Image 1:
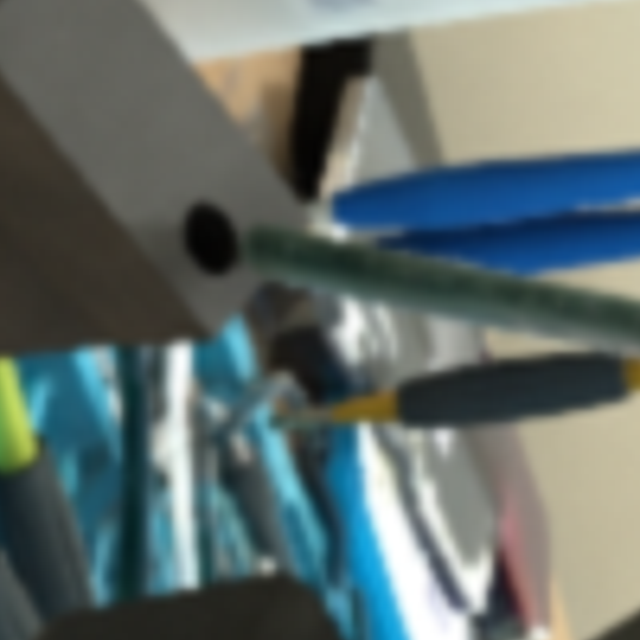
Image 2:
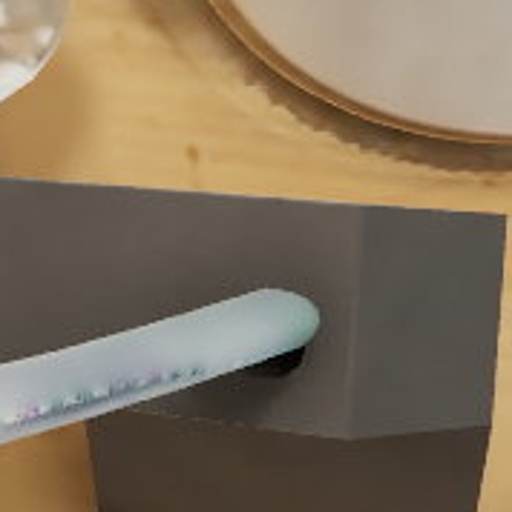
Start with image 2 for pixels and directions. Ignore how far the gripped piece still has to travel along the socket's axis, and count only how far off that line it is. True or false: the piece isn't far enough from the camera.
True
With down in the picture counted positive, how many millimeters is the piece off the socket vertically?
-2 mm
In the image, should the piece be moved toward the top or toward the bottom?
Bottom
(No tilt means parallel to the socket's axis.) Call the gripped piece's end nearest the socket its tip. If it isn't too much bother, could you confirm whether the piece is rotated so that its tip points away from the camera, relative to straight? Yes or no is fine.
Yes
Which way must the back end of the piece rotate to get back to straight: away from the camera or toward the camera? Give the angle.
Away from the camera, 4°
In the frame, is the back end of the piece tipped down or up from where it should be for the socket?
down
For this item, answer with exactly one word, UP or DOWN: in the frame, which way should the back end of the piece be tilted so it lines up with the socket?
UP
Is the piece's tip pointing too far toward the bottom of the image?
No
